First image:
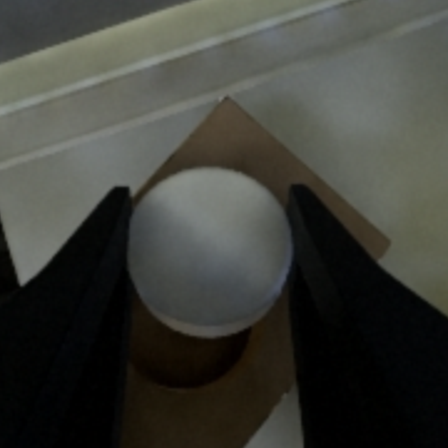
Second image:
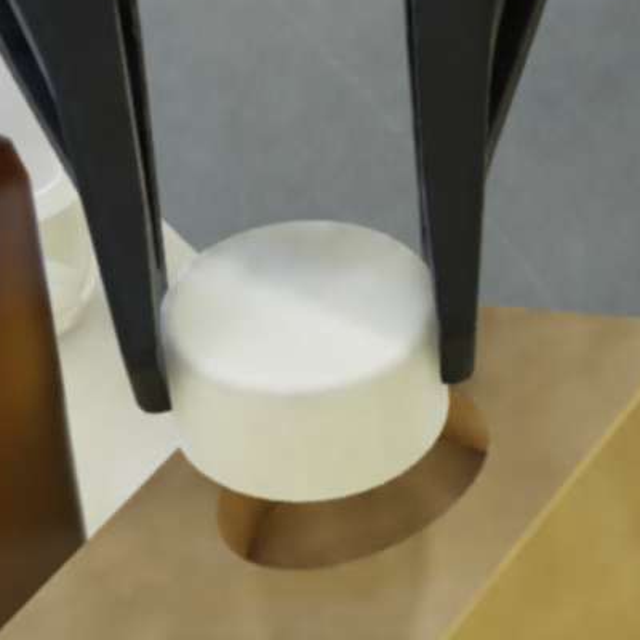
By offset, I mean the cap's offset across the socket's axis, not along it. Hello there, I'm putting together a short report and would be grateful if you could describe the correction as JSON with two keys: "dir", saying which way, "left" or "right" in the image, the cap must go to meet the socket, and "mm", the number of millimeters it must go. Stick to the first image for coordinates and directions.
{"dir": "right", "mm": 0.9}
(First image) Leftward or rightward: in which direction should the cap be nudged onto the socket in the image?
Rightward
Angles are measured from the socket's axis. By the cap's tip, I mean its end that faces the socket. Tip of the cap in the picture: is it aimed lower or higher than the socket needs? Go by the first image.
lower
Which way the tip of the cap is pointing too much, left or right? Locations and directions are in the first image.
It points too much to the right.
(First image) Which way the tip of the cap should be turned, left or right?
It should be turned to the left.
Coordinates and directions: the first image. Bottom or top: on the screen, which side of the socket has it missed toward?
top
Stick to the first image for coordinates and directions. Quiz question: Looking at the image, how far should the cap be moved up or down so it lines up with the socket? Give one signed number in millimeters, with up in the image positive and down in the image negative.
-11.5 mm
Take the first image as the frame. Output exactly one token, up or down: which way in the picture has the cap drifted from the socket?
up
